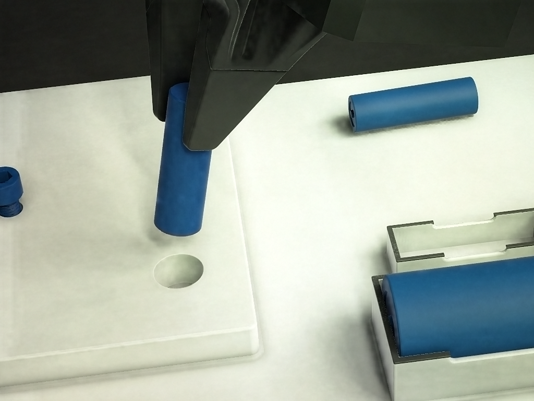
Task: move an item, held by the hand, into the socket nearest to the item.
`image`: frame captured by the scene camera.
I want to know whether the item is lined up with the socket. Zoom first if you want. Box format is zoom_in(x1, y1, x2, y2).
zoom_in(70, 80, 320, 330)
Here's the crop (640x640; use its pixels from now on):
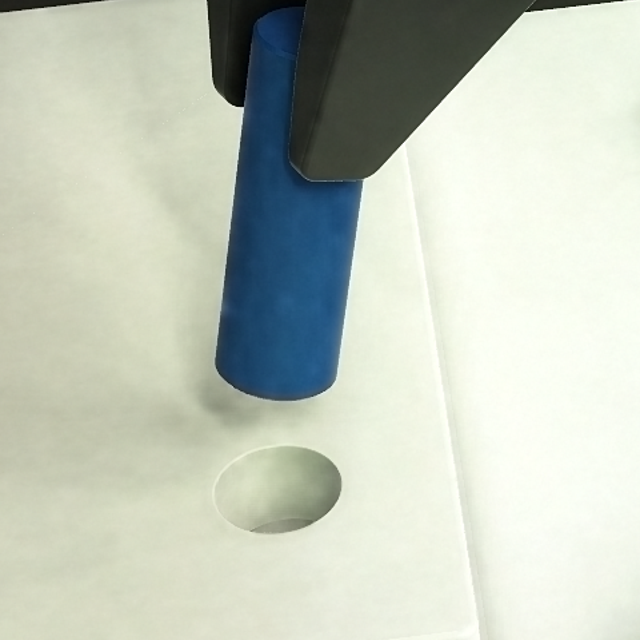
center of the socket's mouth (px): (277, 488)
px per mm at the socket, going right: 7.6

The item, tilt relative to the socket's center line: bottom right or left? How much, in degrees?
left, 13°

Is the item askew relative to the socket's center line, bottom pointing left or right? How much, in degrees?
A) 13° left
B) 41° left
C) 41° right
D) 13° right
A
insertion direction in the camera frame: [0.06, 0.76, 0.64]
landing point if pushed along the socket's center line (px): (286, 447)

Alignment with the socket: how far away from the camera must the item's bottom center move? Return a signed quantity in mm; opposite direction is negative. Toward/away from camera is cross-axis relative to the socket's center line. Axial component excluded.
-7.7

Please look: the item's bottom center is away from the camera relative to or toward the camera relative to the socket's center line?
away

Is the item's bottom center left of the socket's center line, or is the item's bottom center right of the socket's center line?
right

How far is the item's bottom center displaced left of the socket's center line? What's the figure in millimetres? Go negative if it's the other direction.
-1.9
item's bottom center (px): (275, 370)
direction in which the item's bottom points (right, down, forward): [-0.14, 0.86, 0.49]
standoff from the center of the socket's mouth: 13.7 mm
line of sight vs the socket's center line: 47°

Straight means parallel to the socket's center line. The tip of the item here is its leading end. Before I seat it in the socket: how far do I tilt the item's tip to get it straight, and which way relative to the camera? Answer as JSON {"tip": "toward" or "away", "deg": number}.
{"tip": "away", "deg": 9}

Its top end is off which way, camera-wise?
Away from the camera.
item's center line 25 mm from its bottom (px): (296, 203)
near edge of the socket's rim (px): (283, 531)
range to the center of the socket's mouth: 43.7 cm
